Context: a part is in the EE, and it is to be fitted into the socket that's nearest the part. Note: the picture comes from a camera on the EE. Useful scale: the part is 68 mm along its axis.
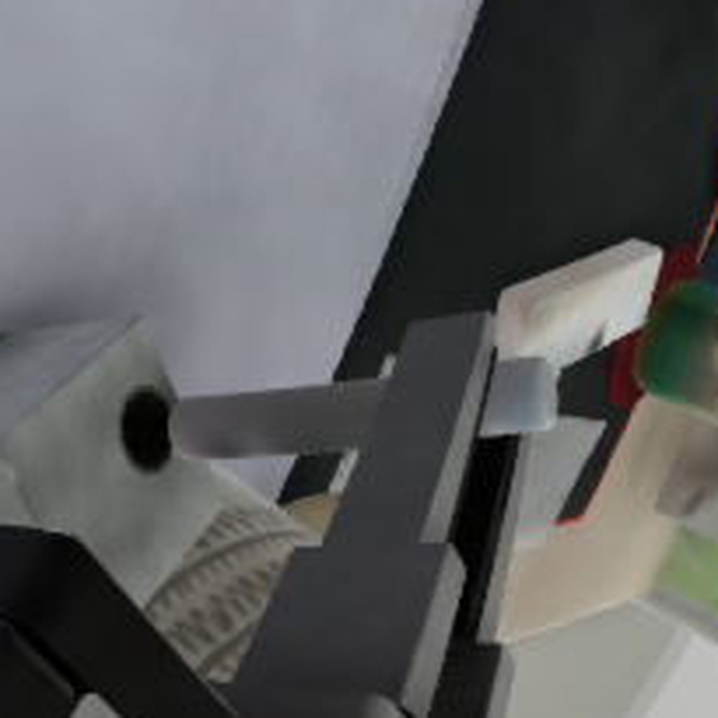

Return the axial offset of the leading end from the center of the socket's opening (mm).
5 mm
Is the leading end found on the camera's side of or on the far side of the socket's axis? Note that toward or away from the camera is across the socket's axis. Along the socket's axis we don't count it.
far side
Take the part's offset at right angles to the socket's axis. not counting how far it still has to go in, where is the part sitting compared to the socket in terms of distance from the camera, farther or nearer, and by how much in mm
farther, 4 mm
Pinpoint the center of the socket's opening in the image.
(148, 430)
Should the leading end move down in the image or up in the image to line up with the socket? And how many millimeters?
0 mm
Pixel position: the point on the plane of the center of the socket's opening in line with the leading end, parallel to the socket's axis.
(161, 430)
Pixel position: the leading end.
(184, 429)
